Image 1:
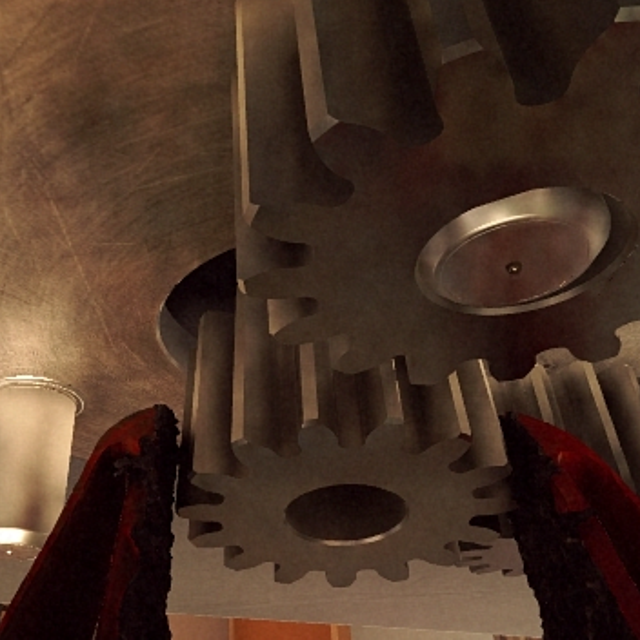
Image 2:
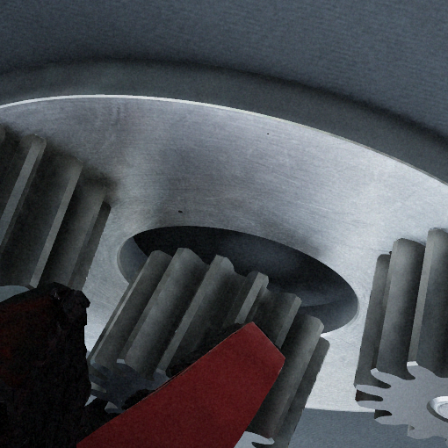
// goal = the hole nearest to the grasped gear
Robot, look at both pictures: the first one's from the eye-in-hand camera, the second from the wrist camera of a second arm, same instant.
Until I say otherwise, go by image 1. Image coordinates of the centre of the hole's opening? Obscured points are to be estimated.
(324, 330)
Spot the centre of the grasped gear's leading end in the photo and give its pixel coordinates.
(331, 358)
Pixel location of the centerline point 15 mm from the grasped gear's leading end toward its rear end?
(339, 445)
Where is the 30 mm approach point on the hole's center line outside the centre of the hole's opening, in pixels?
(347, 532)
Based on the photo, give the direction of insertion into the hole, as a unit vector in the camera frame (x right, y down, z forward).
[-0.04, -0.80, 0.60]
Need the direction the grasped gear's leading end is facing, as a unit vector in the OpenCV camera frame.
[0.00, -0.68, 0.74]
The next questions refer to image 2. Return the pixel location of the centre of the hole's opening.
(237, 287)
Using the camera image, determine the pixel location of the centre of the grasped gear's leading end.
(234, 307)
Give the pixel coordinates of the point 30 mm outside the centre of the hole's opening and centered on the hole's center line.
(199, 430)
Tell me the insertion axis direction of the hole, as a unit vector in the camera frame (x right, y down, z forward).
[0.16, -0.78, 0.60]
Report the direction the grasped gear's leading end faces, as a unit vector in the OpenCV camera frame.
[0.34, -0.71, 0.62]
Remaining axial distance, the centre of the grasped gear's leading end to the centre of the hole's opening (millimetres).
5 mm
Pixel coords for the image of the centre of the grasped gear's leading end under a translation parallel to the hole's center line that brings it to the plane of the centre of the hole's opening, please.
(240, 287)
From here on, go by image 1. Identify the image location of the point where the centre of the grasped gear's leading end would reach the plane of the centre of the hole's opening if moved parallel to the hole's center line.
(328, 331)
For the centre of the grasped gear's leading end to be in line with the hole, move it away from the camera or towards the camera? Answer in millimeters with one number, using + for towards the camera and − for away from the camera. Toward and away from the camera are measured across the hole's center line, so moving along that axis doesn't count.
0
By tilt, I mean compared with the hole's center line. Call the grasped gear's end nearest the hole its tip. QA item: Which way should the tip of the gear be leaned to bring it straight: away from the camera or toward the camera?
The tip should be leaned 11° toward the camera.
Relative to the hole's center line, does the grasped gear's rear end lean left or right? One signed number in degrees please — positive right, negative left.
-1
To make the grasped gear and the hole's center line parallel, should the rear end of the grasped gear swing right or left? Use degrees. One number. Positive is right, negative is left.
1
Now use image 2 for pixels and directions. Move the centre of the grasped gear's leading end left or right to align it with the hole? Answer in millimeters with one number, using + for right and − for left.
0
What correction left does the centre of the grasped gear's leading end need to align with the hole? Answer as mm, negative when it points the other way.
0
